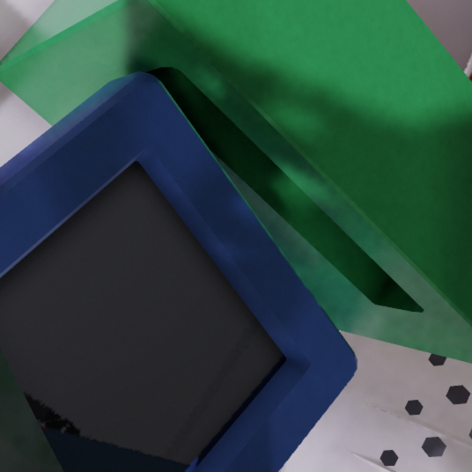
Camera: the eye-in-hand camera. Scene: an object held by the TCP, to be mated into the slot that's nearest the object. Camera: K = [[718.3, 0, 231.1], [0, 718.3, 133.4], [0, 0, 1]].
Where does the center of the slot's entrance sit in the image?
(288, 201)
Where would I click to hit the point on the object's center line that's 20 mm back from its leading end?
(173, 299)
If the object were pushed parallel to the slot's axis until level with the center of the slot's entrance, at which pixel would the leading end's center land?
(268, 191)
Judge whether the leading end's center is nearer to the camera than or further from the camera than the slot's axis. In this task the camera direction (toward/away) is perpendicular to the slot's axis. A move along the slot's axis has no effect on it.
further
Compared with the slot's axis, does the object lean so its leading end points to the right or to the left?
right
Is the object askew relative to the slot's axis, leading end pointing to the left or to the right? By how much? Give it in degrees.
right, 11 deg
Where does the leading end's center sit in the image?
(248, 222)
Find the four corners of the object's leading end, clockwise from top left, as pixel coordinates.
(122, 73), (154, 62), (369, 364), (323, 349)
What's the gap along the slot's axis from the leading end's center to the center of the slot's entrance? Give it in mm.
7 mm
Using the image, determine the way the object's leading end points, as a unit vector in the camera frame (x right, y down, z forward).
[0.66, -0.61, 0.43]
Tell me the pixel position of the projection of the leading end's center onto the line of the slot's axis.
(269, 233)
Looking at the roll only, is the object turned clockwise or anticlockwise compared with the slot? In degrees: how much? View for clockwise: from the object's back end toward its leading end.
anticlockwise, 1 deg
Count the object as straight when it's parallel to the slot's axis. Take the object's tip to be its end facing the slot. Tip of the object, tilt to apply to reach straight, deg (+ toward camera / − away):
4°
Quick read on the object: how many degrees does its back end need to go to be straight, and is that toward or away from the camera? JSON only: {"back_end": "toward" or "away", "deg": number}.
{"back_end": "away", "deg": 4}
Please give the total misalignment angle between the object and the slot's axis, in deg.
12 deg
